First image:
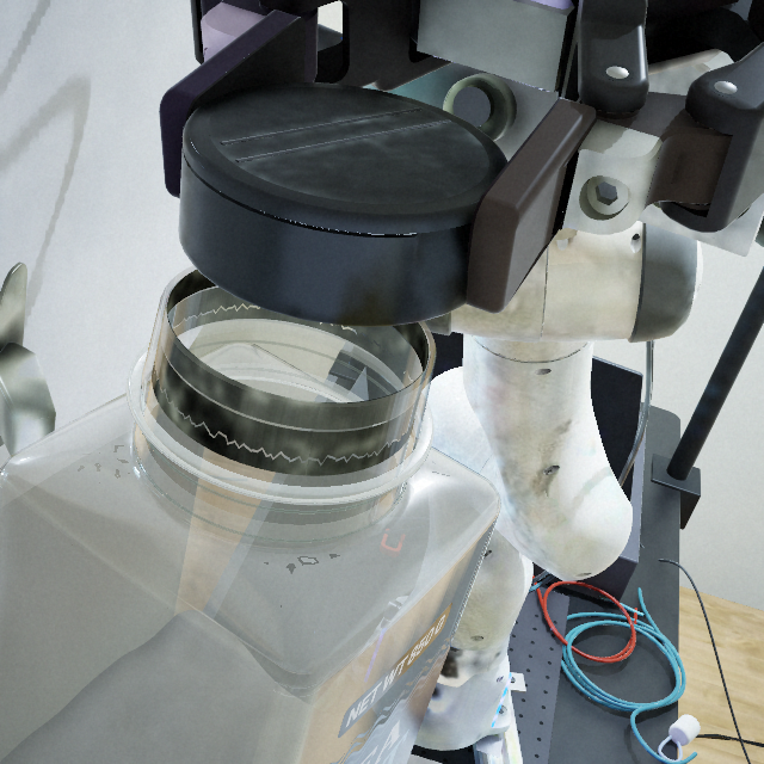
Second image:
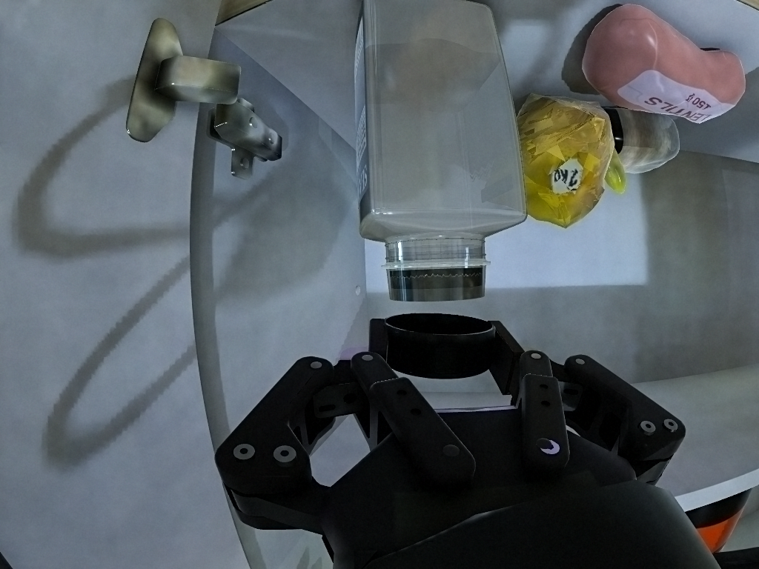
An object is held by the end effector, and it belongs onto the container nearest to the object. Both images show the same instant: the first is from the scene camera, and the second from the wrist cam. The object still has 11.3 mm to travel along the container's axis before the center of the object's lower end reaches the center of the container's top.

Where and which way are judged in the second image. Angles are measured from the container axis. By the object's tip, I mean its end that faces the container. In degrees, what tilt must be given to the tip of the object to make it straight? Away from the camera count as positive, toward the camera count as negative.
+2°
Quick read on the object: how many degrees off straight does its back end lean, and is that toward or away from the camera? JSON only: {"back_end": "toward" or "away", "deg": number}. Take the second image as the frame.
{"back_end": "away", "deg": 2}
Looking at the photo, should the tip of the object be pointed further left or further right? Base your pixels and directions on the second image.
It should be pointed further left.
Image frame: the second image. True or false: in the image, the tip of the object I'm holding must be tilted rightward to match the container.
False
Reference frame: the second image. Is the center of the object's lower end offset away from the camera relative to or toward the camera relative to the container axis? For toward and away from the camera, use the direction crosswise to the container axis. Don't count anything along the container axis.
Toward
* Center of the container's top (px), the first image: [300, 323]
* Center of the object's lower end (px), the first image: [336, 244]
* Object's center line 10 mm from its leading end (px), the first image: [343, 192]
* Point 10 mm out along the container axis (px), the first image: [311, 273]
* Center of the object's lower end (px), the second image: [439, 322]
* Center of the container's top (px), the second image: [437, 297]
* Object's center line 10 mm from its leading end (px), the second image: [437, 342]
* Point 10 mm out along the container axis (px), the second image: [437, 316]
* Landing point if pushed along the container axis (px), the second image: [438, 299]
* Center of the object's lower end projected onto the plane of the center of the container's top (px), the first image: [323, 299]
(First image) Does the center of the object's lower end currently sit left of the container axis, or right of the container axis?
Right
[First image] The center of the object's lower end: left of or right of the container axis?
Right
